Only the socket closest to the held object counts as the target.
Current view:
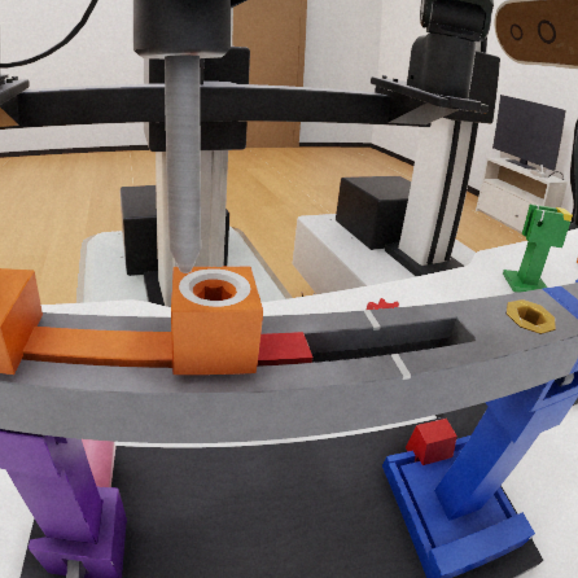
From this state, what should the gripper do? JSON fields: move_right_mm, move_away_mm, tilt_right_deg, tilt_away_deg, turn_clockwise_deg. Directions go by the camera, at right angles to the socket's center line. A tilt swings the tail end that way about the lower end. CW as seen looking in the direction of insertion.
{"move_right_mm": 5.9, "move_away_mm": 5.1, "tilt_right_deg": 2, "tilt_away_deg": -4, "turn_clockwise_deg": 0}
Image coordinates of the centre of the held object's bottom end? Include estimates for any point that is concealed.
(185, 271)
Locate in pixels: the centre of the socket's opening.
(214, 286)
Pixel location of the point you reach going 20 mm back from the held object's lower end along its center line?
(183, 169)
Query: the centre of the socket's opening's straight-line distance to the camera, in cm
8.8 cm
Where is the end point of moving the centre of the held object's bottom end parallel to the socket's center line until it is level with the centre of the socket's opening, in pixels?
(185, 299)
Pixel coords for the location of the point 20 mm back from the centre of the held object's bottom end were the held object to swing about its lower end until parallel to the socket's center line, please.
(186, 171)
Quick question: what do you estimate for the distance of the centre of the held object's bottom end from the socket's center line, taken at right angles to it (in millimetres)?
8
